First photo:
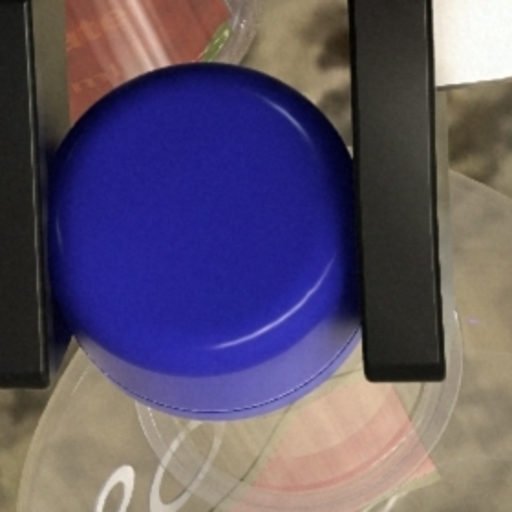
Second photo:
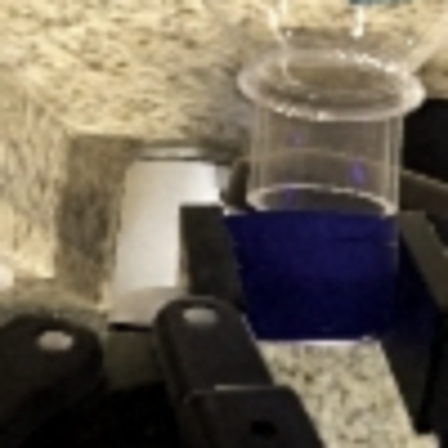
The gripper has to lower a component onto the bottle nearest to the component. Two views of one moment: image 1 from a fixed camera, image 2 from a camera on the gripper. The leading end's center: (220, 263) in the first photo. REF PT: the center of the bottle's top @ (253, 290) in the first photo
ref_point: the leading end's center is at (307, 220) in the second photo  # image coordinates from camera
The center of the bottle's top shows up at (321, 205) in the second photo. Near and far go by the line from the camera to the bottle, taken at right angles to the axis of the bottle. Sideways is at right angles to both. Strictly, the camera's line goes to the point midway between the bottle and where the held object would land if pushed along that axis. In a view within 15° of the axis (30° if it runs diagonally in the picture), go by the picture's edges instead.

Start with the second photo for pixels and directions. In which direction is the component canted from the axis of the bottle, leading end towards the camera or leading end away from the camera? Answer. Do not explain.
towards

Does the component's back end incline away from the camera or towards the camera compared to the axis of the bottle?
away

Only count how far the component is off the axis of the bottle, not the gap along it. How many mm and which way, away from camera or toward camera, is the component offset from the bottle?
2.0 mm toward the camera.

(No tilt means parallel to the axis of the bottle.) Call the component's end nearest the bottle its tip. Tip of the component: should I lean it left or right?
Right.
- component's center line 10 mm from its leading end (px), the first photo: (207, 236)
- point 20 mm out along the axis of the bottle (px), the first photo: (209, 213)
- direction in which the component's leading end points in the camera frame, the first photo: [0.20, 0.22, 0.95]
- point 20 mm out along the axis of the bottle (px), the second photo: (311, 324)
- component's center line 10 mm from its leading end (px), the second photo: (306, 280)
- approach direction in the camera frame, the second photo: [0.11, -0.99, 0.12]
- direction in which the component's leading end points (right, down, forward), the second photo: [0.03, -1.00, 0.00]
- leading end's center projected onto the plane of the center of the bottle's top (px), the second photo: (308, 201)
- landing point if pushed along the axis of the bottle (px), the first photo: (227, 275)

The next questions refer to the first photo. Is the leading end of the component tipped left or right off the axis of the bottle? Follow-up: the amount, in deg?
1° left

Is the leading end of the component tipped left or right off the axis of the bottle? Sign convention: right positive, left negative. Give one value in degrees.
-1

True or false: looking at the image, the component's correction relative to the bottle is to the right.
True

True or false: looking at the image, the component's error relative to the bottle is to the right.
False
